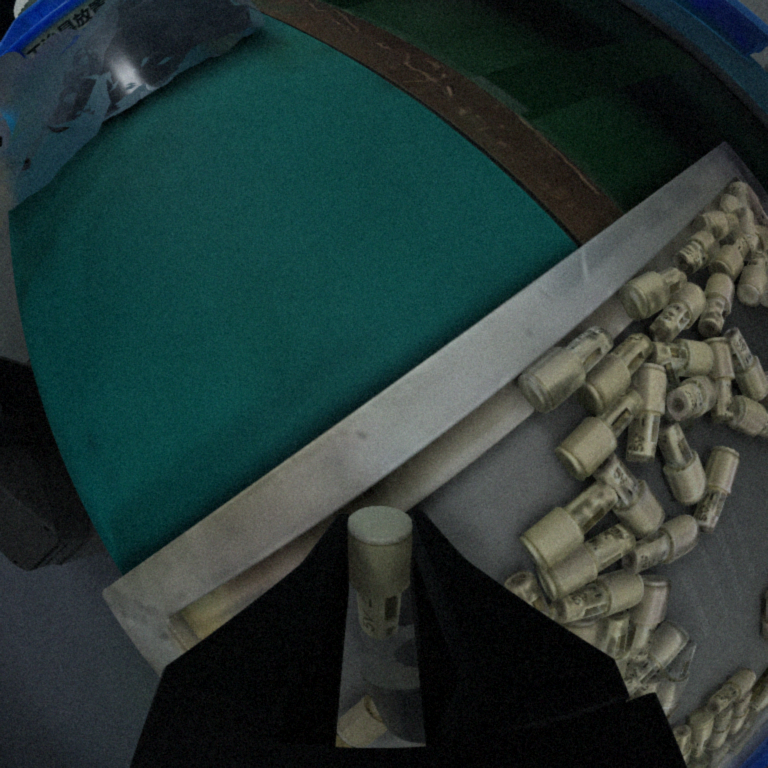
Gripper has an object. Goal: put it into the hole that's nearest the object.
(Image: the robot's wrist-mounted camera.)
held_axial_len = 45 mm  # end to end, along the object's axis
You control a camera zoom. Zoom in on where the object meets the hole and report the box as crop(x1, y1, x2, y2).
crop(240, 440, 530, 730)
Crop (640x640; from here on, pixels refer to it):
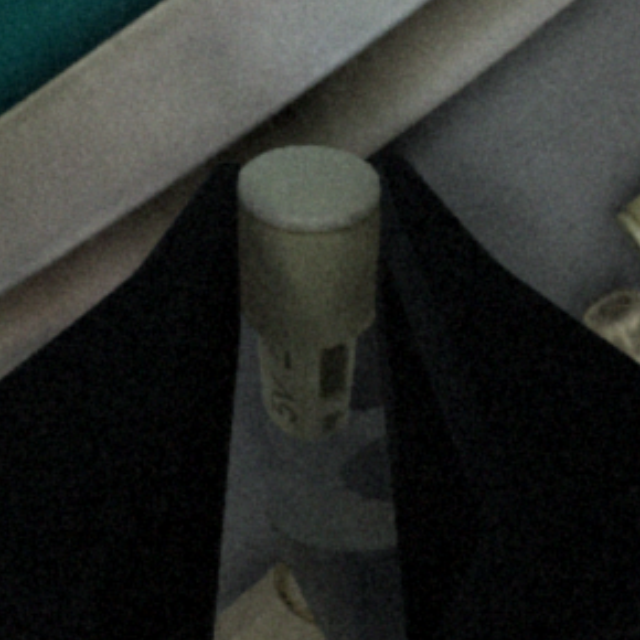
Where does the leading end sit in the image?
(305,409)
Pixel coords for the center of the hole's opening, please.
(405,461)
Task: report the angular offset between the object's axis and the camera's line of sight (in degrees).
42
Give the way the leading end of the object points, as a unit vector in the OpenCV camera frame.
[-0.02, 0.98, 0.19]
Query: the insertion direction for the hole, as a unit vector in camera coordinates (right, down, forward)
[0.31, 0.94, -0.16]
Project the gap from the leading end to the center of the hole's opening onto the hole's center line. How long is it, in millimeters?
14.0 mm
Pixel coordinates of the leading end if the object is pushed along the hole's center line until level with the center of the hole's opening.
(332,478)
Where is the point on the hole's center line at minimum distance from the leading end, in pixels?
(379,391)
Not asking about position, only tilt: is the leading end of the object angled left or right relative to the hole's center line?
Left
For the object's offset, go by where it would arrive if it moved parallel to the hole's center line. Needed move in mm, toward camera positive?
2.5 mm
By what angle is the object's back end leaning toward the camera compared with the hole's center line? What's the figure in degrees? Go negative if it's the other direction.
24
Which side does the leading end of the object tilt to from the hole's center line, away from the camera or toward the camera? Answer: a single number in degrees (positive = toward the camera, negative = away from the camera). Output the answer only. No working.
-24
